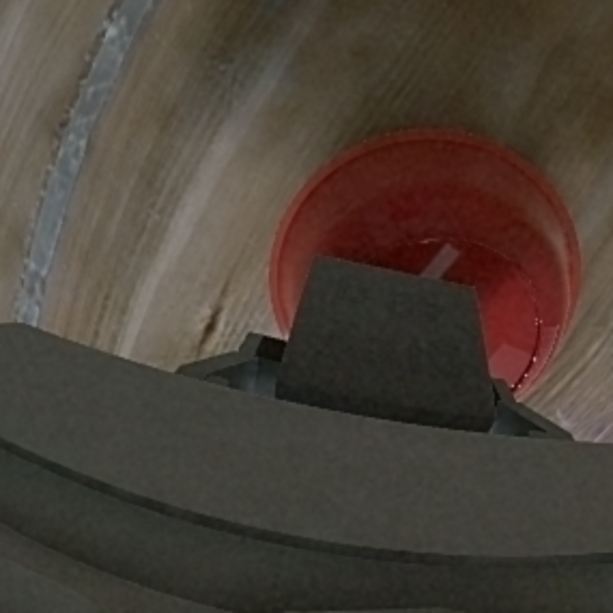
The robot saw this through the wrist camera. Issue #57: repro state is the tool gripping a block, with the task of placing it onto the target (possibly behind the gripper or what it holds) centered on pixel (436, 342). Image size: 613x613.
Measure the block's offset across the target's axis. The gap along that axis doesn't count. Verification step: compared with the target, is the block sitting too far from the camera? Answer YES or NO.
NO

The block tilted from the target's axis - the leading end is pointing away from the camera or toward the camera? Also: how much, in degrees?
Toward, 14°

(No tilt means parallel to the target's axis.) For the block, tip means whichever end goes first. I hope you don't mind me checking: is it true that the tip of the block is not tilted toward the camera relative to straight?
No

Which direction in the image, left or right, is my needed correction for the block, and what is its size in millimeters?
Right, 21 mm

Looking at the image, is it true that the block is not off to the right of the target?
Yes

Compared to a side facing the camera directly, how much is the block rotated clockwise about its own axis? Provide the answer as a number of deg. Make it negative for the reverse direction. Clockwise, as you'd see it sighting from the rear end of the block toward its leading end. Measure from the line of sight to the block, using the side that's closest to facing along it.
+8

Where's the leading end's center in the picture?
(378, 330)

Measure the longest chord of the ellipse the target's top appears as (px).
168 px

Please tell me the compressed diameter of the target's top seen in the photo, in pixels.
144 px

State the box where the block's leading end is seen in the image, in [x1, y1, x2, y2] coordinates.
[296, 252, 476, 390]

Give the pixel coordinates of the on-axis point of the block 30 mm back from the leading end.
(373, 396)

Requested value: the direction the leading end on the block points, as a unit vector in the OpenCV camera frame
[0.02, -0.52, 0.85]

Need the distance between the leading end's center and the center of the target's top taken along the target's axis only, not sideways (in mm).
23 mm

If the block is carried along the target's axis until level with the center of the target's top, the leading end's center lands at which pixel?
(380, 302)

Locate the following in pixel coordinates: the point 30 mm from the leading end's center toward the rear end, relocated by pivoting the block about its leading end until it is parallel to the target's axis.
(376, 378)
